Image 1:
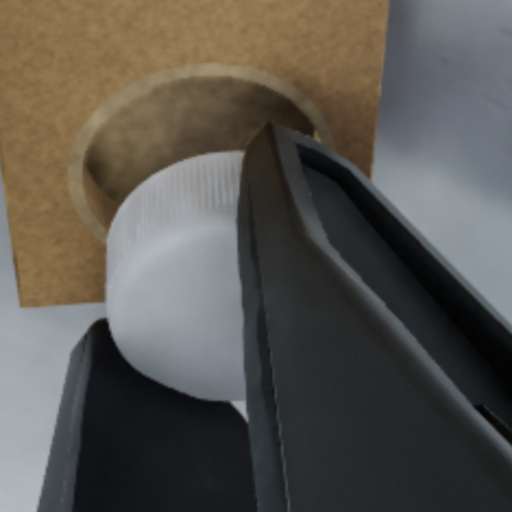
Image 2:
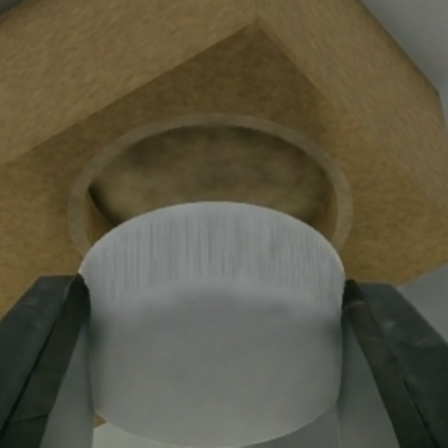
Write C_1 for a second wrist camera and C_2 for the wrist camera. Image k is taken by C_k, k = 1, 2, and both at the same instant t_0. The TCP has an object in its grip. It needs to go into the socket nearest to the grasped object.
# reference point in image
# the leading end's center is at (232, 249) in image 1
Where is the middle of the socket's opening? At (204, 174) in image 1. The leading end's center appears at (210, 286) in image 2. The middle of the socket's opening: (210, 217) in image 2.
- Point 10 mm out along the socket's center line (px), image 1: (212, 230)
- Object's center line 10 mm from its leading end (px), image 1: (236, 309)
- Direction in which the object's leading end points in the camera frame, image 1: [-0.10, -0.62, 0.78]
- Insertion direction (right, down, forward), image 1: [-0.16, -0.64, 0.75]
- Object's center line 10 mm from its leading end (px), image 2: (213, 368)
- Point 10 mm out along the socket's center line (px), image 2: (212, 286)
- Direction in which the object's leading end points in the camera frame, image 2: [-0.03, -0.68, 0.74]
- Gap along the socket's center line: 12.1 mm
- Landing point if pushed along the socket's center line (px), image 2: (208, 202)
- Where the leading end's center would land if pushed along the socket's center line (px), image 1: (221, 181)
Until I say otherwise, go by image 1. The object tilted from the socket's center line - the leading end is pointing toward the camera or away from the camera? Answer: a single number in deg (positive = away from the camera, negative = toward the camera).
2
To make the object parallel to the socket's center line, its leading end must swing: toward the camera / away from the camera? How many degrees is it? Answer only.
Toward, 2°
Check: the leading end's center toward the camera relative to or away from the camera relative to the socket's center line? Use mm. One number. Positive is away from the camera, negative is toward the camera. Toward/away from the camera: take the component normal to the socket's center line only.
1.5
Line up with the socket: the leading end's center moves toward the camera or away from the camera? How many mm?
Toward, 1.5 mm
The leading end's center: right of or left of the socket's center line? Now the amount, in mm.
Right, 1.9 mm
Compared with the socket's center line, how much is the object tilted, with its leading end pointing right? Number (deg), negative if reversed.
3
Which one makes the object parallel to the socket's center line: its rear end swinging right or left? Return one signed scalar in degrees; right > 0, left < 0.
3
